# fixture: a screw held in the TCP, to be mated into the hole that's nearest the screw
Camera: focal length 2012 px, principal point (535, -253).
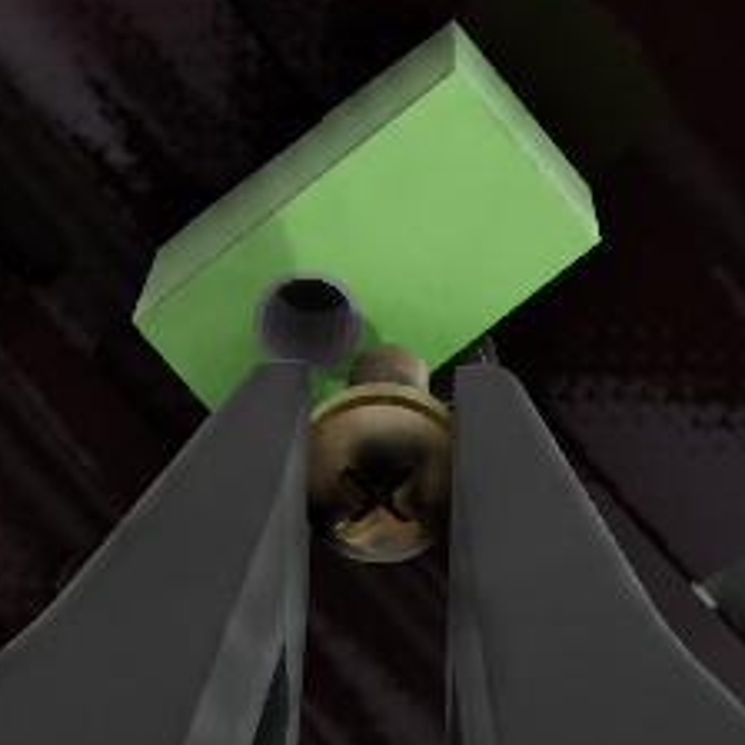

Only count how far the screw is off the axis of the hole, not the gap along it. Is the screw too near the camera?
No
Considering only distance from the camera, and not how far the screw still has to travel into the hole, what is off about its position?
It is too far from the camera
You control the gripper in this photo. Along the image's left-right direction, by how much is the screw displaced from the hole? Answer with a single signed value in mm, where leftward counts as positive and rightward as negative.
-5 mm
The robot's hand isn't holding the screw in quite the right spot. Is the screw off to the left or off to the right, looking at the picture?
It's off to the right.
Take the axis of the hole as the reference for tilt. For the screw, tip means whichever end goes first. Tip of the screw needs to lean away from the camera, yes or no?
Yes
